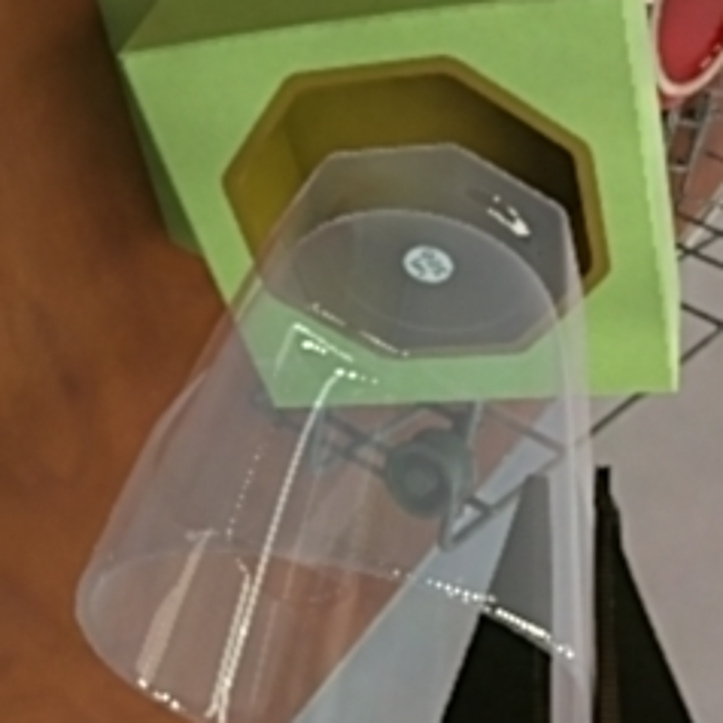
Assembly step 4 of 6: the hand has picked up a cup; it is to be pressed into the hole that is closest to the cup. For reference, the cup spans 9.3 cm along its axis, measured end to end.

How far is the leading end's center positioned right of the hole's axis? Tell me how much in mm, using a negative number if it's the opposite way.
5
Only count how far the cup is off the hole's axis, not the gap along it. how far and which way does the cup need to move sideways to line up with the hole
5 mm left
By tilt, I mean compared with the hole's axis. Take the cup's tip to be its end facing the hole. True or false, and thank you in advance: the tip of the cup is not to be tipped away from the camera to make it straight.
False
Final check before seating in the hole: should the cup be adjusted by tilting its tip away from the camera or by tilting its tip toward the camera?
It should be adjusted by tilting its tip 4.3° away from the camera.
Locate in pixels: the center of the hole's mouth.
(414, 224)
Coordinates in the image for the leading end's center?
(429, 257)
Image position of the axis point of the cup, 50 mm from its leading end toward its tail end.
(381, 459)
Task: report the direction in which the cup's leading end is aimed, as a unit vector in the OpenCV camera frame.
[0.08, -0.76, 0.64]
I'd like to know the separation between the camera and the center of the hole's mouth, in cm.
24.1 cm
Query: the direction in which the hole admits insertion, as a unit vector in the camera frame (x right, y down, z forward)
[0.07, -0.71, 0.70]
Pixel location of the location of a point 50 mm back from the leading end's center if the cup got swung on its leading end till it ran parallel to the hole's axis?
(382, 447)
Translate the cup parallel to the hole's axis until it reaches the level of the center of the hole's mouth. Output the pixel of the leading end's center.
(437, 229)
